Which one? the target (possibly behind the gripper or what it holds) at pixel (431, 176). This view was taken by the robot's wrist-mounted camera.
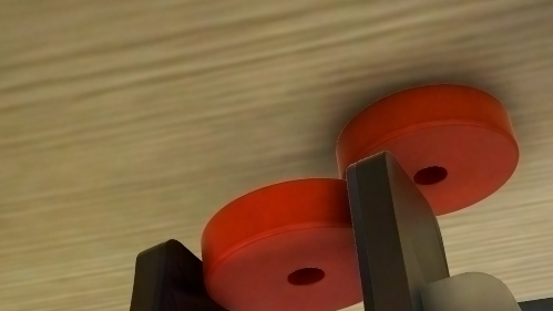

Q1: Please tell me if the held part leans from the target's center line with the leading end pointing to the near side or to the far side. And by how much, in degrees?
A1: 1 degree to the far side
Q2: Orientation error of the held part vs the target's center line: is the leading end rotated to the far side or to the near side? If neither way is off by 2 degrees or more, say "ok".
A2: ok
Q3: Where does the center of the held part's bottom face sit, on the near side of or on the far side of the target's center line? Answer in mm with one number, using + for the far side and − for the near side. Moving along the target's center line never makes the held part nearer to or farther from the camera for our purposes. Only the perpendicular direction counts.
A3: -12.7
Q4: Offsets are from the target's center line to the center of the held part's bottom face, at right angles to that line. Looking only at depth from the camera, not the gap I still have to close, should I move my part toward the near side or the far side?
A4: Toward the far side.
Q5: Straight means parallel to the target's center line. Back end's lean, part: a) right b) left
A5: a
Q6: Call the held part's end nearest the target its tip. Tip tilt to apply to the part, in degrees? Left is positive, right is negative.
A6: -2°
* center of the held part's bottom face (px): [298, 230]
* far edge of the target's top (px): [433, 219]
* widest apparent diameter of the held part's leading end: 197 px
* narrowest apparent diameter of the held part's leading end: 97 px
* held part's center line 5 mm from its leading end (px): [302, 254]
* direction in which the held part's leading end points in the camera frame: [-0.11, -0.83, 0.54]
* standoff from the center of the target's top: 14.1 mm
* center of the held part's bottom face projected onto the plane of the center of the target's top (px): [289, 168]
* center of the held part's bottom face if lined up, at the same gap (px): [445, 236]
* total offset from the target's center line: 30.0 mm
